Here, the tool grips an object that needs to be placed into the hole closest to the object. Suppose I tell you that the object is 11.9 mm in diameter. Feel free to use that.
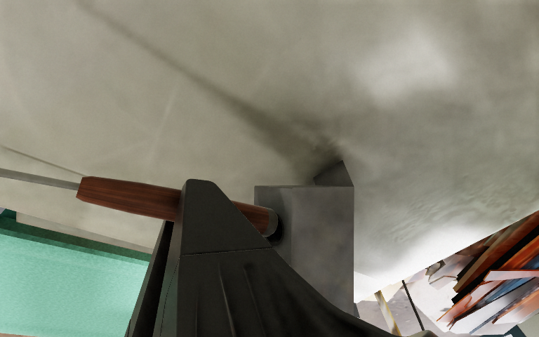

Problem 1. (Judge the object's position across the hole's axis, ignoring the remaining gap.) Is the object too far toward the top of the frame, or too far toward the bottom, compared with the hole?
Too far toward the top

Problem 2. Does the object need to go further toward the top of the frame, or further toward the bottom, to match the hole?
Further toward the bottom

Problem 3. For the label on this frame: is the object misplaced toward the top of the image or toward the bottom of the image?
Top

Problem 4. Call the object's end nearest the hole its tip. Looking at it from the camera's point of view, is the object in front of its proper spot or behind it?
front

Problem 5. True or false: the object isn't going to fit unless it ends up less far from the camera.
False

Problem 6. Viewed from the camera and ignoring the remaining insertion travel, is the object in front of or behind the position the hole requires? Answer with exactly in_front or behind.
in_front

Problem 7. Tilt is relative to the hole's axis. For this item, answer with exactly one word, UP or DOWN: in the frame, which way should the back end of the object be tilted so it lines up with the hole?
DOWN
